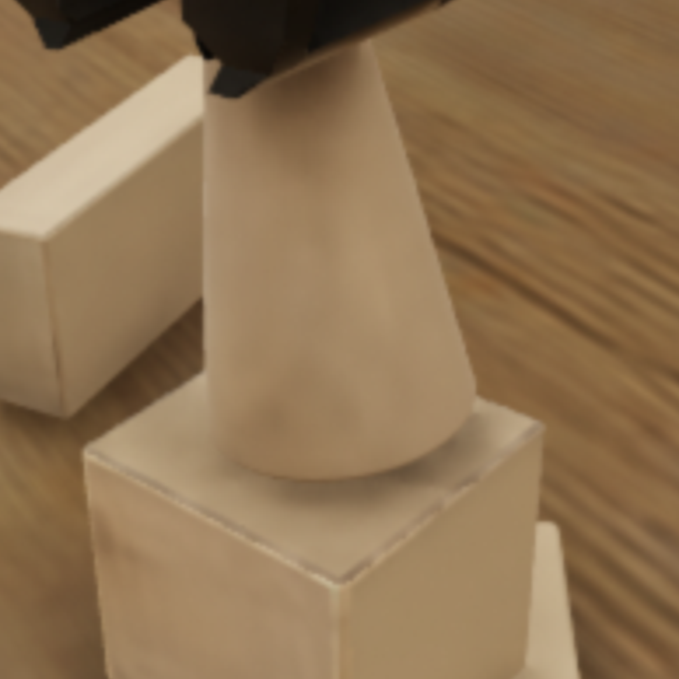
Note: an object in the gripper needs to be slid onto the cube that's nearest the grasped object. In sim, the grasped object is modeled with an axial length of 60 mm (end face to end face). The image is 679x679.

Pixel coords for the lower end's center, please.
[338, 405]
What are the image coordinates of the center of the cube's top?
[308, 435]
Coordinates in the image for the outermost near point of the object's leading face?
[341, 483]
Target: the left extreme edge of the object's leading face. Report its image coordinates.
[206, 420]
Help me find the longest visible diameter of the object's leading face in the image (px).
272 px
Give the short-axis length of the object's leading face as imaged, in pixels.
146 px
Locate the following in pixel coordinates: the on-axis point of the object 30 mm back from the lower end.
[292, 100]
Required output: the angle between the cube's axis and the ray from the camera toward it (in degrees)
54.8°
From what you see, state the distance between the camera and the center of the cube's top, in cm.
14.7 cm
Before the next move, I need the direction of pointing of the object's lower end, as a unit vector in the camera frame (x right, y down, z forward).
[0.23, 0.82, 0.52]
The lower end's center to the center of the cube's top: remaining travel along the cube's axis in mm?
1.7 mm
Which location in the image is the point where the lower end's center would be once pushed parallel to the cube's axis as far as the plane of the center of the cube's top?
[338, 421]
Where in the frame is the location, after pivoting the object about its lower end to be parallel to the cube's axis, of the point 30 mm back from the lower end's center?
[333, 98]
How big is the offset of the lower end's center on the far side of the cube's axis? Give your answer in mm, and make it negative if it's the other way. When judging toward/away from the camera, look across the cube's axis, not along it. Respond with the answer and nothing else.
2.2
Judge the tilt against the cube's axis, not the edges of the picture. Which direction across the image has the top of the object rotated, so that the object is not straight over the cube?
Left
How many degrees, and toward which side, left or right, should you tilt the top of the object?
6.3 degrees, right
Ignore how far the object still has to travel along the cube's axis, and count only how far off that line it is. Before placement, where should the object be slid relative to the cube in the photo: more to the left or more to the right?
It should be slid more to the left.
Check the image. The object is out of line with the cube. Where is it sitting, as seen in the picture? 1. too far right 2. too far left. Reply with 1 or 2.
1
